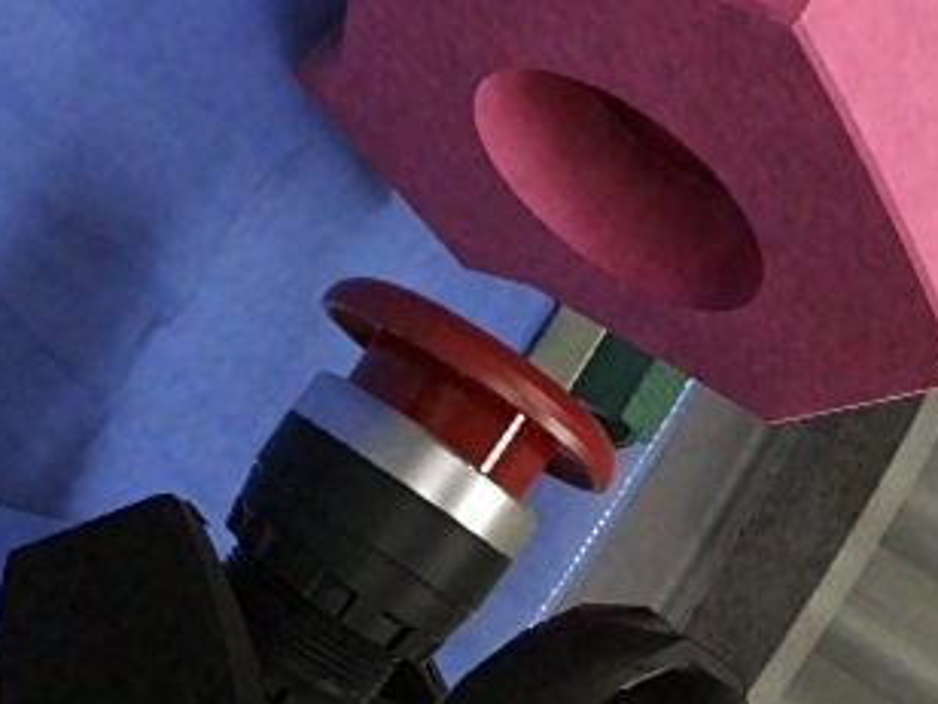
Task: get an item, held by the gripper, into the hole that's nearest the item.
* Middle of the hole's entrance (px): (613, 197)
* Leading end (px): (492, 352)
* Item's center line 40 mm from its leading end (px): (277, 656)
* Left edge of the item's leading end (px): (374, 273)
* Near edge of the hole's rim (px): (664, 127)
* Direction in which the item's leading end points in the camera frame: [0.58, -0.81, 0.12]
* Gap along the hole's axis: 2.33 cm
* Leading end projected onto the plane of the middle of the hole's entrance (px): (611, 196)
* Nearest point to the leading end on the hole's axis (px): (494, 354)
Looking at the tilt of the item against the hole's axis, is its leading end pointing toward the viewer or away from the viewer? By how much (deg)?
Toward, 4°
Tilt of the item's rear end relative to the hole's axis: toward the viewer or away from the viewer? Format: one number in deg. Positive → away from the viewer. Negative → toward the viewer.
+4
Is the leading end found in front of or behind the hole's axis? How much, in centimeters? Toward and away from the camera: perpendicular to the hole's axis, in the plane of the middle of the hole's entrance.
0.00 cm
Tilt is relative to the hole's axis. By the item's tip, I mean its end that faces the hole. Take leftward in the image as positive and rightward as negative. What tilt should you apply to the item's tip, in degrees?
-4°
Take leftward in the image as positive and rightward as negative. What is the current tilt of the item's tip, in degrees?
4°
